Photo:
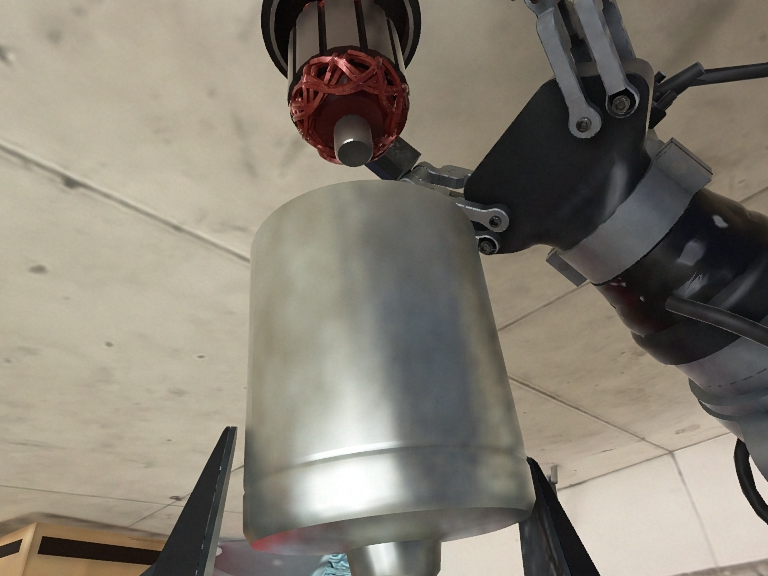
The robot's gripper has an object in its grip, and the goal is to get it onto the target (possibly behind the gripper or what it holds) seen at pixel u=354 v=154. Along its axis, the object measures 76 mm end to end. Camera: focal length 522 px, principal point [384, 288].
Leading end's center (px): [364, 256]
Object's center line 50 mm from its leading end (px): [383, 445]
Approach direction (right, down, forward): [-0.10, -0.80, 0.59]
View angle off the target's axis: 39°
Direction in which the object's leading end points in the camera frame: [-0.10, -0.85, 0.52]
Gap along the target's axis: 35.7 mm
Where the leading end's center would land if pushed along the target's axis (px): [355, 167]
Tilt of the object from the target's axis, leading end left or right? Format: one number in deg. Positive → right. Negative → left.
0
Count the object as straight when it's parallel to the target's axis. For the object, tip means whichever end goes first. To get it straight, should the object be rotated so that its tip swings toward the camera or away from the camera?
Away from the camera
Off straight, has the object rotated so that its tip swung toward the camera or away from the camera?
Toward the camera
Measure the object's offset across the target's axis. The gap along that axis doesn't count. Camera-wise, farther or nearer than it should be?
Farther
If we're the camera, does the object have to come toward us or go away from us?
toward us
